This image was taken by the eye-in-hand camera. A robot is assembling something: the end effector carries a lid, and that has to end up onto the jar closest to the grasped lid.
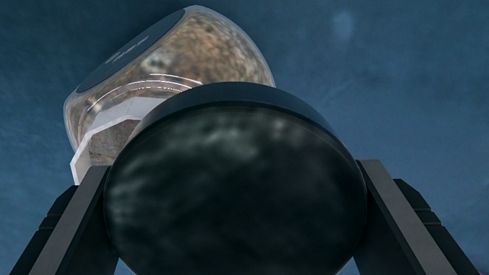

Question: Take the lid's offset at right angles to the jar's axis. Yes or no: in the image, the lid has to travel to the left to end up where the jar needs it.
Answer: Yes
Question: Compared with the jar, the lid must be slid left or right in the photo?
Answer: Left
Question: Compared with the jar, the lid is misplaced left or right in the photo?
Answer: Right
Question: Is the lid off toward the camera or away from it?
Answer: toward
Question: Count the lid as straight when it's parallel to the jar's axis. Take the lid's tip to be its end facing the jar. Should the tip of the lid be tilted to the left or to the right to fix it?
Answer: The tip should be tilted to the left.
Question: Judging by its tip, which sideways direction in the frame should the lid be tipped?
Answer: Left
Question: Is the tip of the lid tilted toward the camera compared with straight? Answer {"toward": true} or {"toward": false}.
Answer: {"toward": false}
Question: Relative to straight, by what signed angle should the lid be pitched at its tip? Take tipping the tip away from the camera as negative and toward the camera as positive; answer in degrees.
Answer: +7.0°
